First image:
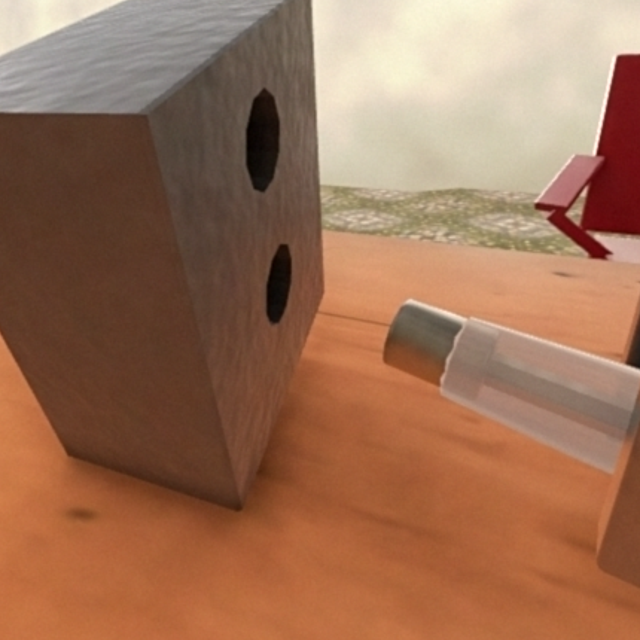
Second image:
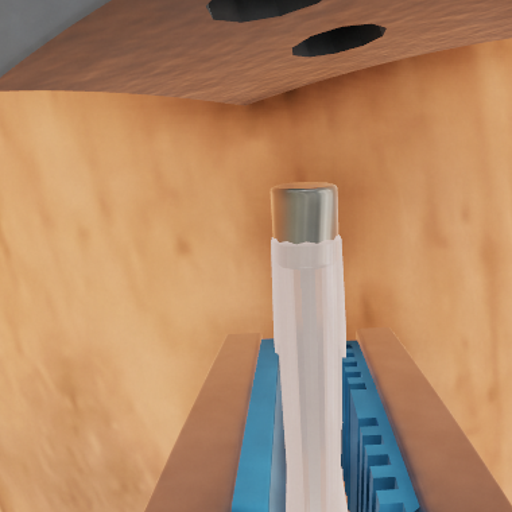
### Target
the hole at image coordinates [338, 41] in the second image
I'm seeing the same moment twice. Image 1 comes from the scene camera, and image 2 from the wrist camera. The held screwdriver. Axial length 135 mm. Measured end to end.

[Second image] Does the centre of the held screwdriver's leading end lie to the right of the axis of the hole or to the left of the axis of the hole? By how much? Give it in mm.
left, 9.9 mm
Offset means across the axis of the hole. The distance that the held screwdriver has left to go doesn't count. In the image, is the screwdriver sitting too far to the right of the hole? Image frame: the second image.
No
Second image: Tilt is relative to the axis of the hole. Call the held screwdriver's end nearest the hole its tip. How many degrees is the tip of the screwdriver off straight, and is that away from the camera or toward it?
6.5°, toward the camera
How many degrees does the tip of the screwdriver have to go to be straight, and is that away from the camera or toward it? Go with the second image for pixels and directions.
6.5°, away from the camera
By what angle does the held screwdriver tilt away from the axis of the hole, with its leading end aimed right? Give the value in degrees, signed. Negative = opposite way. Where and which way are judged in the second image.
+13.2
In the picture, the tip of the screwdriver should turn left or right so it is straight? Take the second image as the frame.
left
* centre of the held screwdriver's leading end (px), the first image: [395, 331]
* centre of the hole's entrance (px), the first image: [279, 284]
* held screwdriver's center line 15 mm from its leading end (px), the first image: [527, 382]
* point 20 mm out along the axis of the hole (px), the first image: [414, 304]
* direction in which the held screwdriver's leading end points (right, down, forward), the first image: [-0.80, -0.30, 0.52]
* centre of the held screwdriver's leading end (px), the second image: [303, 185]
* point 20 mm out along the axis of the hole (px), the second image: [378, 177]
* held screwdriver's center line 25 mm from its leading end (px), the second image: [310, 352]
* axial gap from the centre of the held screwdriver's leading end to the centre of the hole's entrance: 18.5 mm
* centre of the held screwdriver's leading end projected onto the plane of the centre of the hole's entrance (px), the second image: [265, 58]
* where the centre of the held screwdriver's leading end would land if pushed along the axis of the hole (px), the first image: [257, 308]
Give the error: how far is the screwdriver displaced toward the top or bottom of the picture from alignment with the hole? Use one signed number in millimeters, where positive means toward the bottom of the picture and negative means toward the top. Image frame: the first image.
+4.0 mm
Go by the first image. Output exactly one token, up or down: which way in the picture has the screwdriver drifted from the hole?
down
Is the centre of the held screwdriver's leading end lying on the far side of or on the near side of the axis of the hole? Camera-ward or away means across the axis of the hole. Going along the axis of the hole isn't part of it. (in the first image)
near side
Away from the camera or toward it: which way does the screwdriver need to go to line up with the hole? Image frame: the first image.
away
